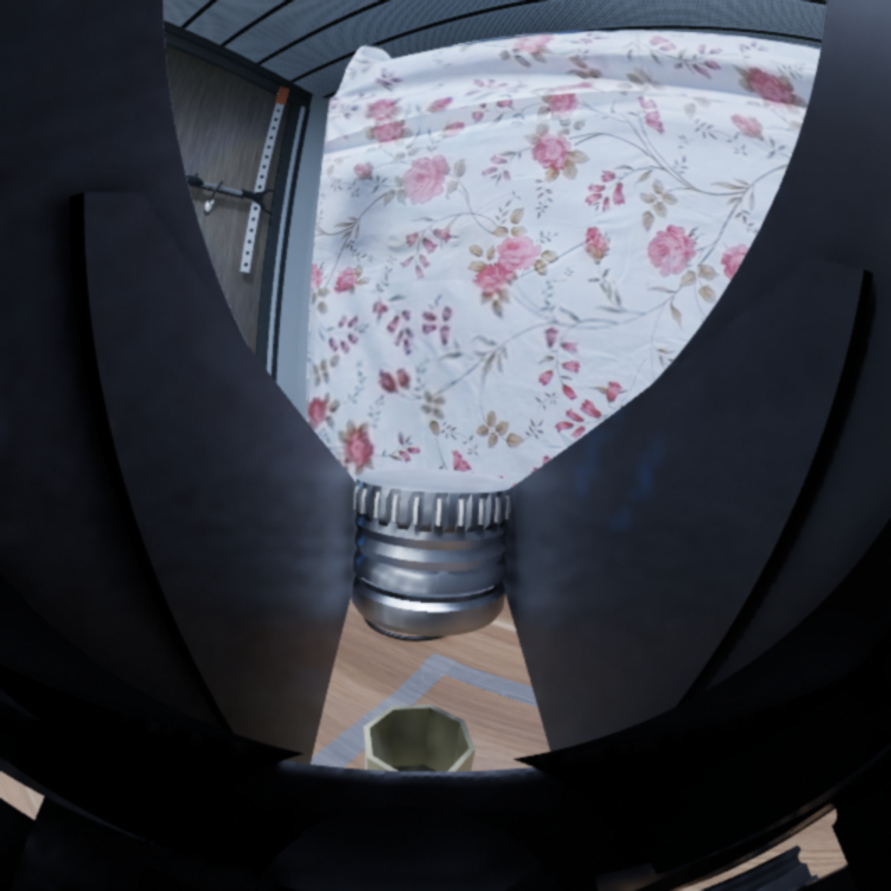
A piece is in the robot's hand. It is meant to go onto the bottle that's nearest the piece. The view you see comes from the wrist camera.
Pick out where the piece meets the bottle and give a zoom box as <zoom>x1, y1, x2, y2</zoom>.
<zoom>200, 340, 680, 820</zoom>
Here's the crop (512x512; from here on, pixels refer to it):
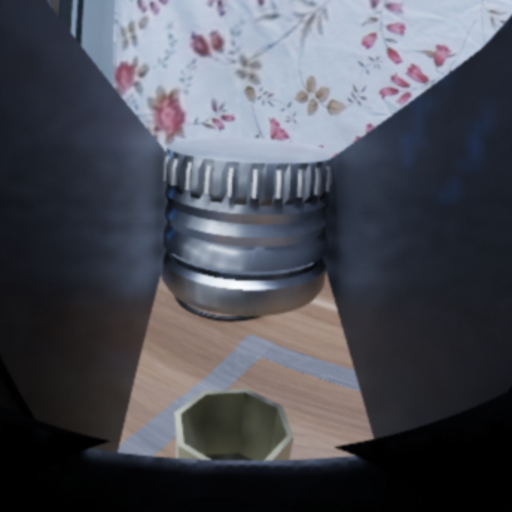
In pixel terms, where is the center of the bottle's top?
(233, 425)
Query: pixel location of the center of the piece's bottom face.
(242, 282)
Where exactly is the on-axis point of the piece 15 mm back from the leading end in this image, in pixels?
(246, 213)
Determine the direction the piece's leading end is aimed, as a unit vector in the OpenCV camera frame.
[-0.06, 1.00, 0.05]
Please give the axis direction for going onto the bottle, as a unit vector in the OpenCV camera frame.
[-0.08, 0.98, 0.17]
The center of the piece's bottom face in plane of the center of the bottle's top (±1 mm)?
no
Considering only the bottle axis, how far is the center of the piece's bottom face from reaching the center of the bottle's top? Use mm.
36.1 mm
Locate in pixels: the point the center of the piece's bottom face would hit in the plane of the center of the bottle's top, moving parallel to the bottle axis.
(233, 405)
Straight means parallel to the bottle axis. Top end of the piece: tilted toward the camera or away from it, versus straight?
Away
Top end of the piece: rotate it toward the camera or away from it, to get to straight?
Toward
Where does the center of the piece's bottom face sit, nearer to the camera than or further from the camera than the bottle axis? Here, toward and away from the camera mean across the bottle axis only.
further
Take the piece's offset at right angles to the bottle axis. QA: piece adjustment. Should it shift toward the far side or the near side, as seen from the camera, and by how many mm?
Near side, 7.2 mm
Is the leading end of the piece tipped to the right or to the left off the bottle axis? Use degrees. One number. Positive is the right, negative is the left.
+1.3
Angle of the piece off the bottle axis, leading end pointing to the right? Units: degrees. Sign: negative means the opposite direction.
+1.3
